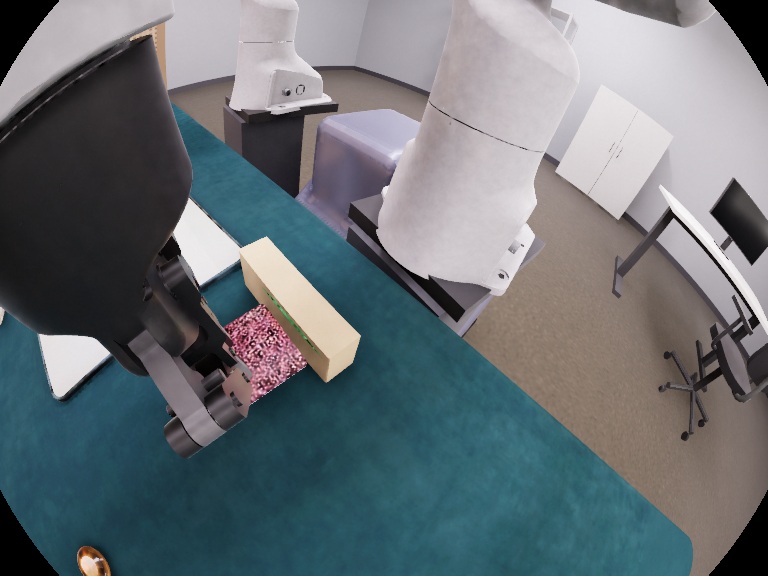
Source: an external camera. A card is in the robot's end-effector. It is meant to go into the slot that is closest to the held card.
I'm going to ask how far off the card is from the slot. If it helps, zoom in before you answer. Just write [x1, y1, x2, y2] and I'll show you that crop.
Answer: [200, 270, 340, 410]
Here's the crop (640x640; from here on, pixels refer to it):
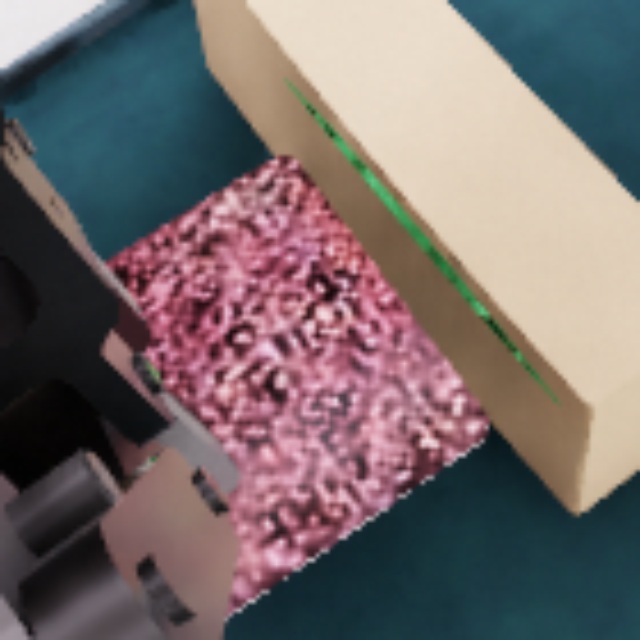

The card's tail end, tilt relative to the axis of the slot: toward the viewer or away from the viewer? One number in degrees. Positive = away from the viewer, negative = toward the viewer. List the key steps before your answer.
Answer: If it were straight, the card would be seen about 75° from end-on
It's seen about 82° from end-on
Its tail end leans 82 - 75 = 7° away from the viewer, so its leading end points toward the viewer
Final answer: +7

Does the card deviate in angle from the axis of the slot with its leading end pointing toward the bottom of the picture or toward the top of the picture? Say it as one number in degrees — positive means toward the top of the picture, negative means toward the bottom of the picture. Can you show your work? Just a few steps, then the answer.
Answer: Leading end at (384, 279)
30 mm back along its center line: (213, 391)
If it were straight, that would be at (213, 388)
The difference has a component of 2.8 px toward the bottom of the picture
At about 7.2 px/mm, that's 2.8 / 7.2 = 0.4 mm
Its tail end leans asin(0.4 / 30) = 1° that way, so its leading end points toward the top of the picture
Final answer: +1

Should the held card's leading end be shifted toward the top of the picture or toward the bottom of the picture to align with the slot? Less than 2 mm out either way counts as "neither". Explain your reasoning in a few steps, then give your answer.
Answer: Leading end at (384, 279), slot at (408, 223)
Gap along the axis ≈ 7.7 mm
Pushed straight in, it lands at (426, 252)
Its miss has a component of 34.2 px toward the bottom of the picture
Scale that way ≈ 6.81 px/mm
Offset = 34.2 / 6.81 = 5.0 mm
Final answer: Up

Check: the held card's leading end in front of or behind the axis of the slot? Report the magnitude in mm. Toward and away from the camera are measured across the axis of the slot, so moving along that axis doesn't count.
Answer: Unclear from this view: somewhere between 8.0 mm in front and 2.0 mm behind. A closer look or another angle would help.
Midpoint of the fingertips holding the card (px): (112, 417)
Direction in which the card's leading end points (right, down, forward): [0.73, -0.49, 0.48]
